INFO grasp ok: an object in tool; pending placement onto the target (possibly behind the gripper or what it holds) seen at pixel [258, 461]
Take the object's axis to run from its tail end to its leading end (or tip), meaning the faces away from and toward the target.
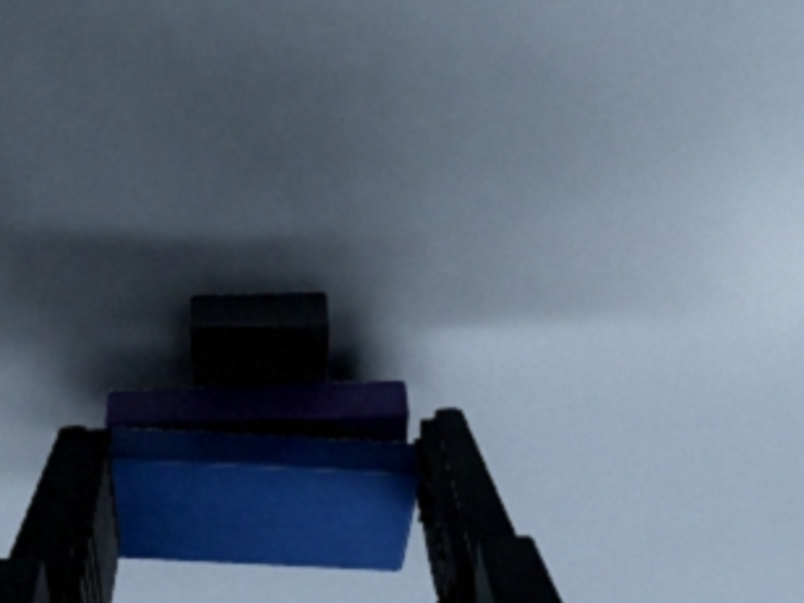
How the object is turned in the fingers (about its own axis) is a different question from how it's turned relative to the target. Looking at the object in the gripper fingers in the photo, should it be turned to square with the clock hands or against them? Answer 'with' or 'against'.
against
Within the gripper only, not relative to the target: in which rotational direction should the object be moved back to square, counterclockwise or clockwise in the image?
Counterclockwise
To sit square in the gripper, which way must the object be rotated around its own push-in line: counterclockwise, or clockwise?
It must be rotated counterclockwise, by 7 degrees.
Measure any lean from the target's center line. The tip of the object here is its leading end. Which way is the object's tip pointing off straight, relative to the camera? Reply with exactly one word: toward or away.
away
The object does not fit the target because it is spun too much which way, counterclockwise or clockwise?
clockwise
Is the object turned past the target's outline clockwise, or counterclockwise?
clockwise
